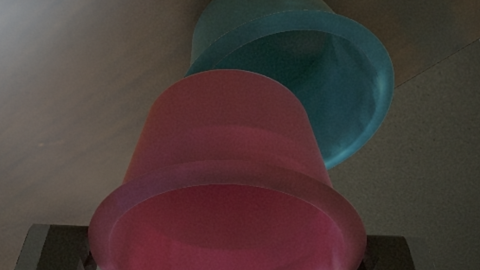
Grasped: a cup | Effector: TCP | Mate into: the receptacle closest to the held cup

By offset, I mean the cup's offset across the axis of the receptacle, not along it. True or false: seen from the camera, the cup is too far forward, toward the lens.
True
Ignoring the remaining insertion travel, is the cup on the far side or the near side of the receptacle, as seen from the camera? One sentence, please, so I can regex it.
It is on the near side.
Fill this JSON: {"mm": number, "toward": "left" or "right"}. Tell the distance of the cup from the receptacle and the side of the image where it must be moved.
{"mm": 20.3, "toward": "right"}
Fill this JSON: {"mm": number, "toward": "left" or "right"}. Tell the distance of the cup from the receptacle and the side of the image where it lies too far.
{"mm": 20.3, "toward": "left"}
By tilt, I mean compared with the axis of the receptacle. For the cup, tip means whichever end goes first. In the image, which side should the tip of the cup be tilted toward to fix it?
Left
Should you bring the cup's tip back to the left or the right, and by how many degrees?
The left, 8°
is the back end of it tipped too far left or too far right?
left
